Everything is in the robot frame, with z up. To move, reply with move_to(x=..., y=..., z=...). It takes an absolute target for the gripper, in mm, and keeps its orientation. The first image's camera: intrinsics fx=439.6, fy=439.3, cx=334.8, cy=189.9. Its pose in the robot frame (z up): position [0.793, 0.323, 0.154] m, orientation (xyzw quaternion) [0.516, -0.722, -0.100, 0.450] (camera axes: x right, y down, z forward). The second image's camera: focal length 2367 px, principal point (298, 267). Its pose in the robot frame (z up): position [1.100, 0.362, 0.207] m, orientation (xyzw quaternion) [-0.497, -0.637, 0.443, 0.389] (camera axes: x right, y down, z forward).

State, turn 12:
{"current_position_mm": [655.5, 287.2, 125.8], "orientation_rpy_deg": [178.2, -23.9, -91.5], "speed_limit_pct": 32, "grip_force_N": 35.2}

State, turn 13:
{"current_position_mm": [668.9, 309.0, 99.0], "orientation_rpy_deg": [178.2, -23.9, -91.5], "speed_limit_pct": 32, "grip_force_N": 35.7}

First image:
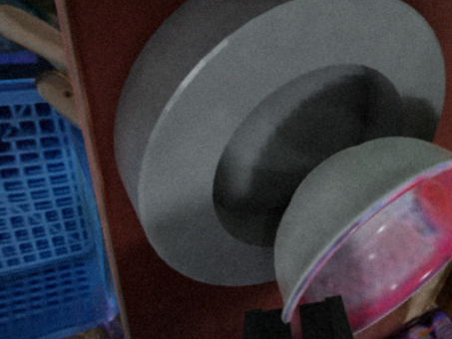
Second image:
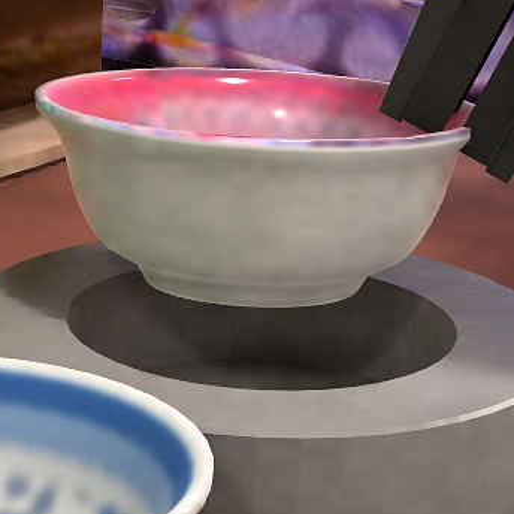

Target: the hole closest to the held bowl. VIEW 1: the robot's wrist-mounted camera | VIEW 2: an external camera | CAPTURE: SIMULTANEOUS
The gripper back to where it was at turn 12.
move_to(x=655.5, y=287.2, z=125.8)

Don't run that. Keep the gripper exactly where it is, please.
move_to(x=668.9, y=309.0, z=99.0)

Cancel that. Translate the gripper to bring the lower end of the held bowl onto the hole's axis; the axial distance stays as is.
move_to(x=682.7, y=314.2, z=99.0)
